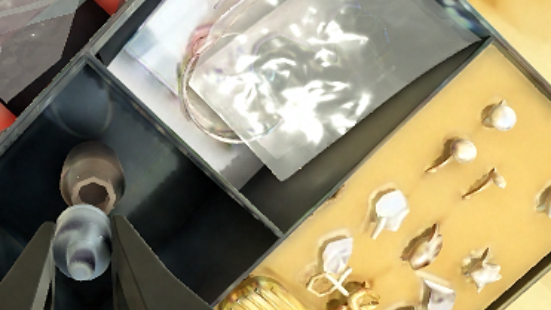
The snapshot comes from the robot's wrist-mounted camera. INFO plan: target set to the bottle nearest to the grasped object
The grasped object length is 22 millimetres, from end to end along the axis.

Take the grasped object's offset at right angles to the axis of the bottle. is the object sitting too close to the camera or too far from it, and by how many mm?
too far from the camera, 9.1 mm
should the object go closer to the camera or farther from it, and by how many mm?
closer to the camera, 9.1 mm
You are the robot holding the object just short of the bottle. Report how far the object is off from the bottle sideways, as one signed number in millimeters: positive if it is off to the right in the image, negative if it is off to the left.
-2.2 mm
